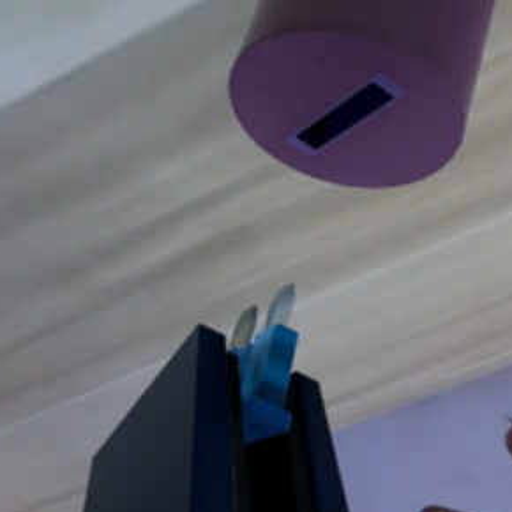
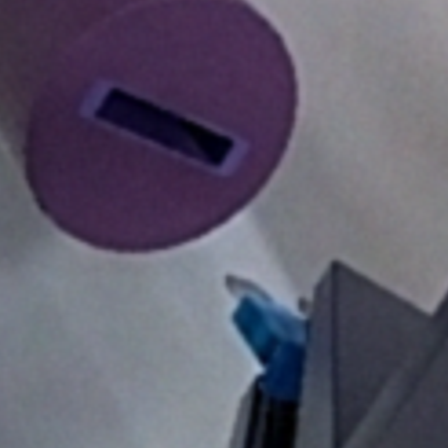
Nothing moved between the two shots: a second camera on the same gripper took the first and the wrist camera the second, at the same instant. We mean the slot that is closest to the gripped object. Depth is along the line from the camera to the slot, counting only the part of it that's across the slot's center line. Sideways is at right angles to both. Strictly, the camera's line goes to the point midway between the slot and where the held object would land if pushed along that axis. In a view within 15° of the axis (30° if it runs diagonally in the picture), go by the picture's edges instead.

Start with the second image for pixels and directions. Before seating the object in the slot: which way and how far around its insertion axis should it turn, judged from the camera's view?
clockwise 3°

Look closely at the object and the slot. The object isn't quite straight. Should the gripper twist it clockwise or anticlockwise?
clockwise

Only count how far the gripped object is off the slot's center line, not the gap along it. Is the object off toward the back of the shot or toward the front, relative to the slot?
Toward the back

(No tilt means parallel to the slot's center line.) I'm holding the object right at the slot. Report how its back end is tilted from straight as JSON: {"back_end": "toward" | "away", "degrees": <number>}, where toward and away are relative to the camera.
{"back_end": "toward", "degrees": 3}

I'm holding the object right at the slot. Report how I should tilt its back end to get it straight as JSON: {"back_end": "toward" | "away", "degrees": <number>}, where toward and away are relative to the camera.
{"back_end": "away", "degrees": 3}

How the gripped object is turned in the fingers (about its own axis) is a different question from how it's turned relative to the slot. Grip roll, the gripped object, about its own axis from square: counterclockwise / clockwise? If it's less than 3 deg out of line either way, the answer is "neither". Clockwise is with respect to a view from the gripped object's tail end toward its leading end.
neither

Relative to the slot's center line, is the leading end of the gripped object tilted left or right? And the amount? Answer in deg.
0 deg
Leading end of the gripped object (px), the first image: [267, 299]
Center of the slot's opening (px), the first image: [342, 118]
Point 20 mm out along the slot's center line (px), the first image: [305, 239]
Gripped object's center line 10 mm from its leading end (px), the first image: [247, 369]
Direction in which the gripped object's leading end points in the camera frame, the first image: [0.25, -0.88, 0.41]
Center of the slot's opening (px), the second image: [166, 129]
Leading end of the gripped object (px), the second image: [275, 292]
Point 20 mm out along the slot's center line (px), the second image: [240, 220]
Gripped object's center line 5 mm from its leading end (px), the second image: [296, 318]
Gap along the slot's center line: 30.0 mm
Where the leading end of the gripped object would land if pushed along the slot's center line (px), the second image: [160, 148]
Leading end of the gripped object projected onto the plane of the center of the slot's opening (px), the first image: [325, 112]
